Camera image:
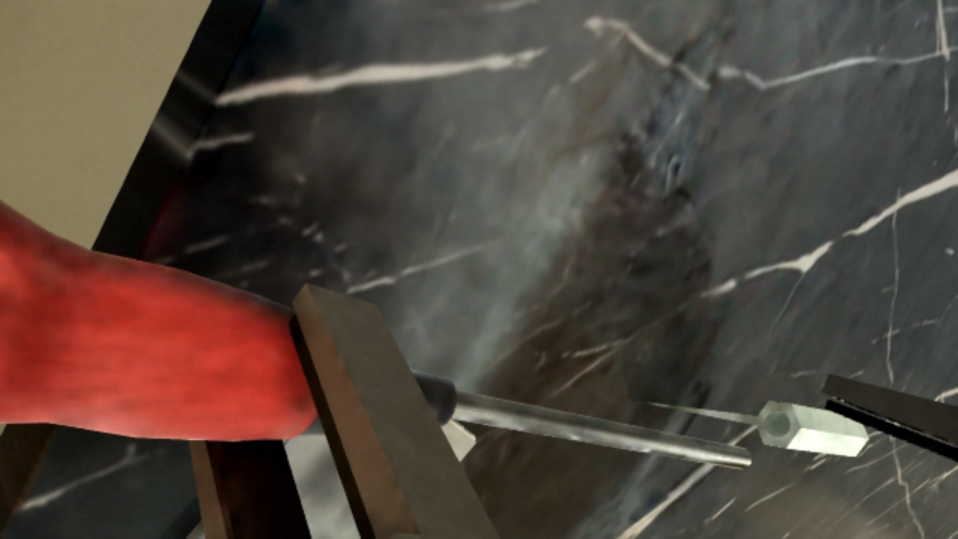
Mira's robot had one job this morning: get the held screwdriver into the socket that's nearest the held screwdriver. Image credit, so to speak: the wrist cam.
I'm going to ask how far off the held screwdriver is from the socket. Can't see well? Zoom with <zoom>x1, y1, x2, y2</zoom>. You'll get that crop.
<zoom>680, 369, 850, 539</zoom>
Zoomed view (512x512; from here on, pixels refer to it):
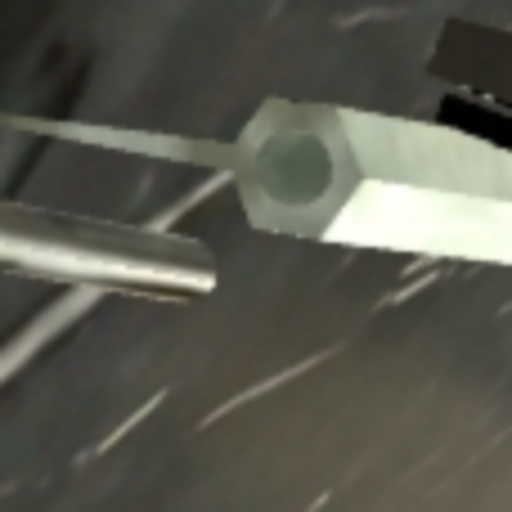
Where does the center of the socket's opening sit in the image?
[293, 167]
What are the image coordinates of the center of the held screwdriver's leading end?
[192, 271]
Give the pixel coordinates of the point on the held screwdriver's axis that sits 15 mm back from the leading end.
[87, 251]
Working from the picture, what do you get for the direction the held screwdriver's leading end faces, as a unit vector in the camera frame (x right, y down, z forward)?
[0.74, 0.24, 0.63]
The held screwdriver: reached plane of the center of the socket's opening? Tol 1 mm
no
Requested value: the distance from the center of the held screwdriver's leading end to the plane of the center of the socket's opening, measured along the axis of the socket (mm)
11.3 mm
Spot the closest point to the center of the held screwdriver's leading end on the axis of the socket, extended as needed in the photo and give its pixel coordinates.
[226, 156]
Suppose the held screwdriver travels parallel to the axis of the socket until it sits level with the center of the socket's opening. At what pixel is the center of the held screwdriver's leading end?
[260, 278]
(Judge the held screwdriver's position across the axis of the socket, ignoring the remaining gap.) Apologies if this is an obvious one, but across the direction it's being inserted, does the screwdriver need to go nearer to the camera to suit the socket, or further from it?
nearer
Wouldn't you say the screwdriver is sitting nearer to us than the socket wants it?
No
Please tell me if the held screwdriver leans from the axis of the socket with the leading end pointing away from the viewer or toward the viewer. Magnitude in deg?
toward, 2.6°
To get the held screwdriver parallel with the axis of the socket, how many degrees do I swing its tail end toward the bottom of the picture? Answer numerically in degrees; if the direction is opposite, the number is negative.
2.7
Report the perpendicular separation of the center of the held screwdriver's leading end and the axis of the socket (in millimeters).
9.9 mm
